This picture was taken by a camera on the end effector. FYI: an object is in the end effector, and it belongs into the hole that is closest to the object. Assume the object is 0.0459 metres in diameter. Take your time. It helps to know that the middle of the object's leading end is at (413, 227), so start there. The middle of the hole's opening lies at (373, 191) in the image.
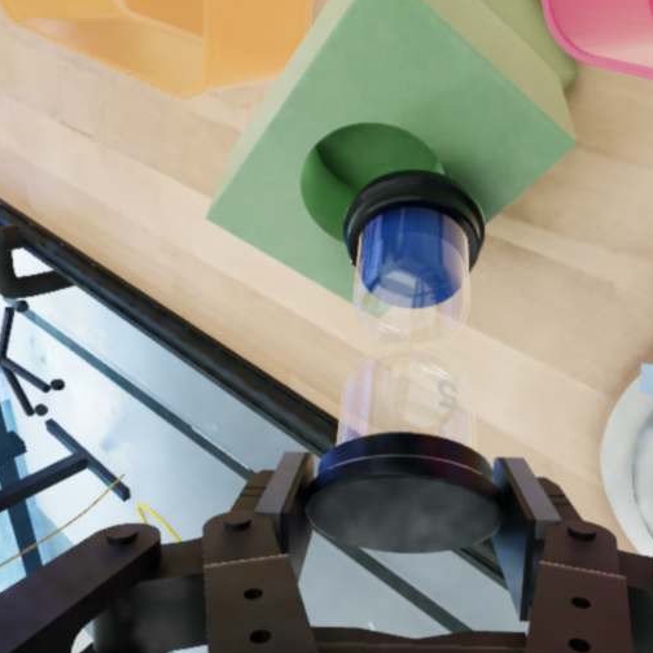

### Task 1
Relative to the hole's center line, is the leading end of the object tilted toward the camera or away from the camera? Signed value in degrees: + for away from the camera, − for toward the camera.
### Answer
-4
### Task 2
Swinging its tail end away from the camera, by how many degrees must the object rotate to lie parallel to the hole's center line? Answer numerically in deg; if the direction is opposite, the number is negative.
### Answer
-4
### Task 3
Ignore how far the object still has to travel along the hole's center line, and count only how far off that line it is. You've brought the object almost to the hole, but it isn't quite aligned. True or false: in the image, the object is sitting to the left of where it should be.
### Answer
False
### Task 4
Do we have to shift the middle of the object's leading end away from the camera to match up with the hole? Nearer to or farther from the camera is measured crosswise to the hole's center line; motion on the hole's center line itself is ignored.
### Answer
No
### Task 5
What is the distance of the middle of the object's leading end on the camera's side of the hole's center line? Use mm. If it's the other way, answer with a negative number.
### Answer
-6.9
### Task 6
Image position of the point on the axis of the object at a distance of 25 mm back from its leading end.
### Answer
(412, 282)
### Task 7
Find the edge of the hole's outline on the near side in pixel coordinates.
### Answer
(375, 122)
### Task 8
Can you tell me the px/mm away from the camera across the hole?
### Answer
2.6
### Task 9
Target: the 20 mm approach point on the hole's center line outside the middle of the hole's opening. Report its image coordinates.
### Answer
(369, 229)
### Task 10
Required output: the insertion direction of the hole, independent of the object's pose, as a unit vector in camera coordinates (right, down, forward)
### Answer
[0.04, -0.77, 0.64]
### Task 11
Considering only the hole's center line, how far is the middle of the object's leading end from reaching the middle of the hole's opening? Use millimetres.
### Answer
8.5 mm
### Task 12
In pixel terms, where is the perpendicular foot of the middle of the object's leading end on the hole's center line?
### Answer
(371, 207)
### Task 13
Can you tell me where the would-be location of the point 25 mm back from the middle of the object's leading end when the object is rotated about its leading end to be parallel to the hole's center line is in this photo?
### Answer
(412, 278)
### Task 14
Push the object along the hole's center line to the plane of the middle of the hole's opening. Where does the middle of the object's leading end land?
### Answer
(414, 212)
